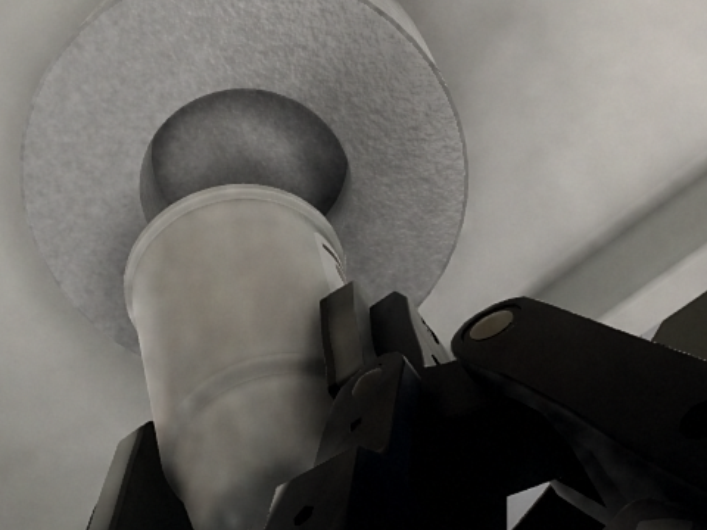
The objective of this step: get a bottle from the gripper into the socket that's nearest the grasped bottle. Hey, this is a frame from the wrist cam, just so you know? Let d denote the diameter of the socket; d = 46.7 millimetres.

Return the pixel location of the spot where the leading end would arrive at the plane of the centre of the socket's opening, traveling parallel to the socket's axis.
(241, 236)

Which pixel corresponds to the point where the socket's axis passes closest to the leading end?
(241, 231)

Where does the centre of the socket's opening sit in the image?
(246, 191)

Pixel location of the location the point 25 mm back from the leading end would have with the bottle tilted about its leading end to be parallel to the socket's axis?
(229, 340)

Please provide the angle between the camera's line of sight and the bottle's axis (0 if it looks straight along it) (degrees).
34°

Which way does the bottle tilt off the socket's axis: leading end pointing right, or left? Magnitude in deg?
left, 10°

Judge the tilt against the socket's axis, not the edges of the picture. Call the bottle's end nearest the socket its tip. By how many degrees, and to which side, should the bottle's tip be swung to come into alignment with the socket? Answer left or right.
10 degrees, right

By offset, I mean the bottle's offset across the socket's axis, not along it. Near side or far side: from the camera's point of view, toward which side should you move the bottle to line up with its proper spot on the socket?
Near side

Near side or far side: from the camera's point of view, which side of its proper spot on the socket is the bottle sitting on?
Far side

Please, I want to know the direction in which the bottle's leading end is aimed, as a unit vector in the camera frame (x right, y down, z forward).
[-0.20, -0.50, 0.84]

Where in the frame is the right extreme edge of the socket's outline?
(351, 203)

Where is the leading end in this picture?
(236, 279)

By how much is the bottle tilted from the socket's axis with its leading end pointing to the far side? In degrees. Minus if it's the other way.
-6

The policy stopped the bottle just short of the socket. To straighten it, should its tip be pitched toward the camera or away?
Its tip should be pitched away from the camera.

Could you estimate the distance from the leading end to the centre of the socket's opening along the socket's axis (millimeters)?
22 mm

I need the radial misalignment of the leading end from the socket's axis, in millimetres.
11 mm
